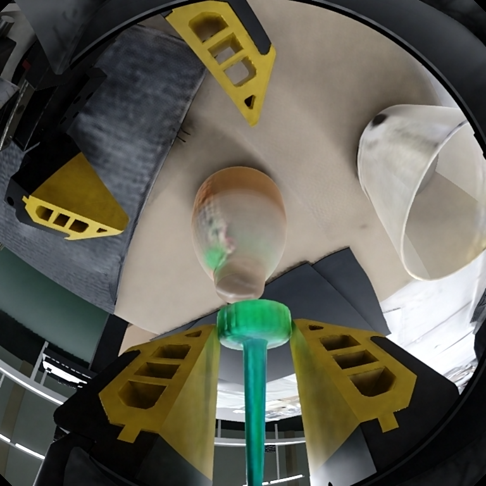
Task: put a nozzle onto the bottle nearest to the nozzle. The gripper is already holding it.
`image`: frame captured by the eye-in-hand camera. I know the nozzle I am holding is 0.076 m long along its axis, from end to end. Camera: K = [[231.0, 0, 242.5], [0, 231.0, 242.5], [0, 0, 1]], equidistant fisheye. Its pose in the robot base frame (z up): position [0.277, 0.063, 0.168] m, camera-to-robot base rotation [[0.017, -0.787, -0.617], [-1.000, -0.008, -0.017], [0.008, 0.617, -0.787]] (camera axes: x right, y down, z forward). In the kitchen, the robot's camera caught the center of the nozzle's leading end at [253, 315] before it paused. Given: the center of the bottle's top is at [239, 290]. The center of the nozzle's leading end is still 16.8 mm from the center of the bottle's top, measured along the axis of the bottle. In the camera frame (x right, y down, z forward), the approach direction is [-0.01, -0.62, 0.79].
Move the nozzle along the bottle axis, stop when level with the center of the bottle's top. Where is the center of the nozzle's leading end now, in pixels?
[252, 286]
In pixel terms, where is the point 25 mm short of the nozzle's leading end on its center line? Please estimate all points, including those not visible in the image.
[256, 370]
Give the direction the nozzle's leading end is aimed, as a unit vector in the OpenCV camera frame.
[-0.02, -0.74, 0.67]
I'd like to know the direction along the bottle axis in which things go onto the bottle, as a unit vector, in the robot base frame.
[0.00, 0.00, -1.00]
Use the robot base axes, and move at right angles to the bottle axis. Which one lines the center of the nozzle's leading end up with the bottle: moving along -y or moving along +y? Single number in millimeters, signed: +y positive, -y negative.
6.1
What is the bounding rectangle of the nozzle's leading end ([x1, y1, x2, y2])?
[217, 297, 289, 328]
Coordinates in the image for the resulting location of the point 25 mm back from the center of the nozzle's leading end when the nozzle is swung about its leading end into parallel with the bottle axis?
[255, 367]
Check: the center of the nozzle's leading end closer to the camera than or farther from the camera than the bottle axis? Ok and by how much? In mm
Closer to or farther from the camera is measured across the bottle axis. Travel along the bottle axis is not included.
2.5 mm closer
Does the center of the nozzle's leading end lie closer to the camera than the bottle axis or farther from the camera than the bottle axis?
closer
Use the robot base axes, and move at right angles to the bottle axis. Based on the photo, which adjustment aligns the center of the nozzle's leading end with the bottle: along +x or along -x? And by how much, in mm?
2.7 mm -x
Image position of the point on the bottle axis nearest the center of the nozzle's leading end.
[239, 318]
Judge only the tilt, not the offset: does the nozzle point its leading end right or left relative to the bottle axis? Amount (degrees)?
1° left
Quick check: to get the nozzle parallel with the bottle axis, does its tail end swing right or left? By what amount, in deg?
1° left
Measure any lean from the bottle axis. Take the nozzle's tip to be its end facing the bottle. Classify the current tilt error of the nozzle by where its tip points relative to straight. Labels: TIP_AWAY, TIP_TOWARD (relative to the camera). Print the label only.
TIP_TOWARD
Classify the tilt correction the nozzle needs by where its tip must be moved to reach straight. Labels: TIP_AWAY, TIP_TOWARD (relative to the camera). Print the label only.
TIP_AWAY
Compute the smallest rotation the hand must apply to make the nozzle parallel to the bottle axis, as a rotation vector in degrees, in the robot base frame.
[-1, 10, 0]
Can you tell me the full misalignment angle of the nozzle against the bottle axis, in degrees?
10
